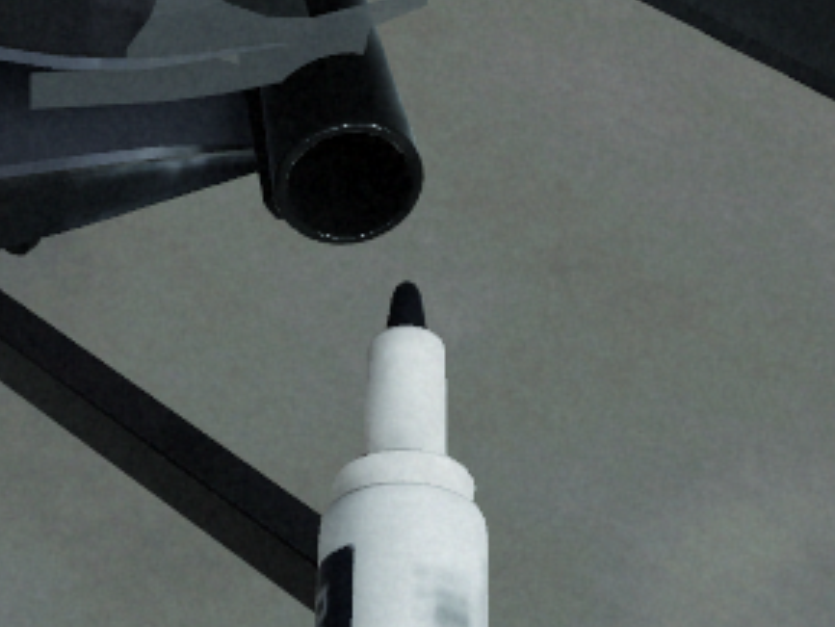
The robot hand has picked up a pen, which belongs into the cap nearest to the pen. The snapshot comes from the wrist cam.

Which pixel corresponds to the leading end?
(407, 283)

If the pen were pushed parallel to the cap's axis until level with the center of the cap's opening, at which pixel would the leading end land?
(400, 255)

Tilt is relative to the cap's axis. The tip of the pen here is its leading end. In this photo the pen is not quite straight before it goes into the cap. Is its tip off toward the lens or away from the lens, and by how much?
Toward the lens, 8°

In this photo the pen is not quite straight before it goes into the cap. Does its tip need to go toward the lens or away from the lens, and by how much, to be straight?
Away from the lens, 8°

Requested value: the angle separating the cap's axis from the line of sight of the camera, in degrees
40°

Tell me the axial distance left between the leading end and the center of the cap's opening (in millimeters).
4.1 mm

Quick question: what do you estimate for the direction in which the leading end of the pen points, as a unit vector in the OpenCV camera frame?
[0.02, -0.89, 0.46]

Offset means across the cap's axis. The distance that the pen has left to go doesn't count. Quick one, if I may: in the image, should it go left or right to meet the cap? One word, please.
left

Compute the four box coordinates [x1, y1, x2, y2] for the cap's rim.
[287, 135, 410, 235]

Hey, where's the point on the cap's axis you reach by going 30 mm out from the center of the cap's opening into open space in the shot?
(402, 419)

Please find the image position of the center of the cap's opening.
(349, 187)

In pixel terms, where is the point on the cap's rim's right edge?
(410, 171)

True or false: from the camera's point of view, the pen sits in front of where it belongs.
False

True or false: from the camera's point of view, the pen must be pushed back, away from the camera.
False

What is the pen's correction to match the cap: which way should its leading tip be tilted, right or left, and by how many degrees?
Left, 12 degrees

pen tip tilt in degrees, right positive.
12

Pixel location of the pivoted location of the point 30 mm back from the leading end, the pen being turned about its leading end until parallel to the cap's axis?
(466, 519)
